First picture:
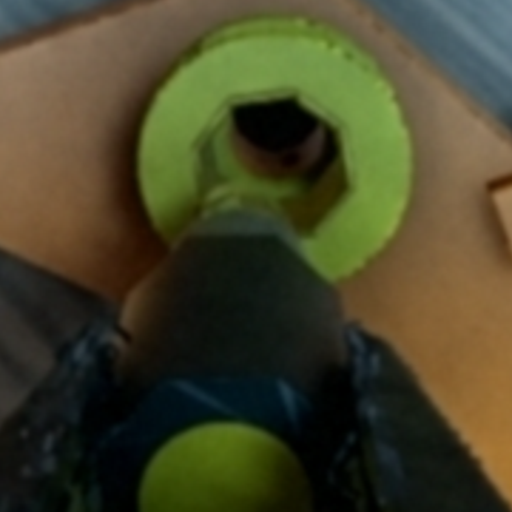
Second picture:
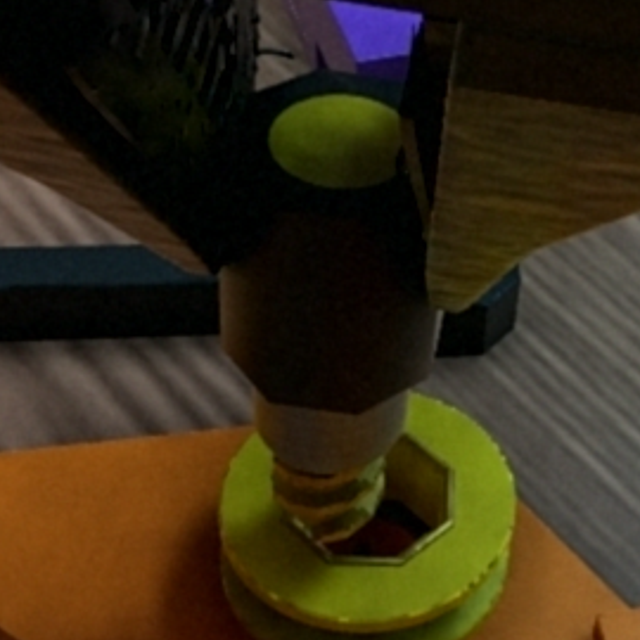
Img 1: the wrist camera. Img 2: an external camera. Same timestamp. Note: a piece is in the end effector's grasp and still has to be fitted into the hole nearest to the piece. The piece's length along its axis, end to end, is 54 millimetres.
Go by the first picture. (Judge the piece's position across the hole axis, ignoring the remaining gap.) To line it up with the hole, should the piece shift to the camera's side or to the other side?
the camera's side
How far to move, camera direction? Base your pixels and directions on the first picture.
6 mm toward the camera.
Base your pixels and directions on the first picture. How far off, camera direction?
6 mm too far from the camera.
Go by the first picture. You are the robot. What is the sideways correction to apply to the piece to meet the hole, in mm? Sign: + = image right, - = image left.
+4 mm
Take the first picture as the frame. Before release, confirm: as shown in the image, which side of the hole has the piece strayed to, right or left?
Left
